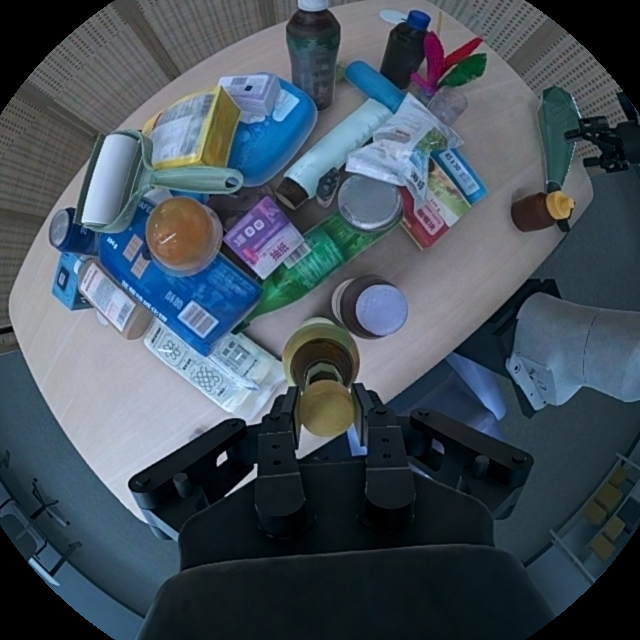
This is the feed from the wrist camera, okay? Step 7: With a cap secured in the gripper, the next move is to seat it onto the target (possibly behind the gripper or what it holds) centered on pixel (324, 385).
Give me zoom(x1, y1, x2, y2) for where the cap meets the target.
zoom(270, 340, 380, 450)
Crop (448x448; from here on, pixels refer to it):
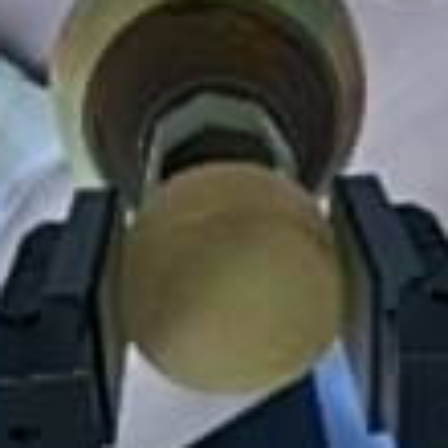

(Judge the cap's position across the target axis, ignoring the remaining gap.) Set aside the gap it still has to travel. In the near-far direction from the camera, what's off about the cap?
It's too far from the camera.

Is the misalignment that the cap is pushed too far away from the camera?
Yes
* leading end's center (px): [229, 255]
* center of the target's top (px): [220, 187]
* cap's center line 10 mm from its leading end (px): [232, 288]
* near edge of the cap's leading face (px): [219, 159]
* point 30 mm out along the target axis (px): [227, 262]
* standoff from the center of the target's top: 23 mm
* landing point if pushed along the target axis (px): [223, 197]
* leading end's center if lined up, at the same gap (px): [225, 244]
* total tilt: 3°
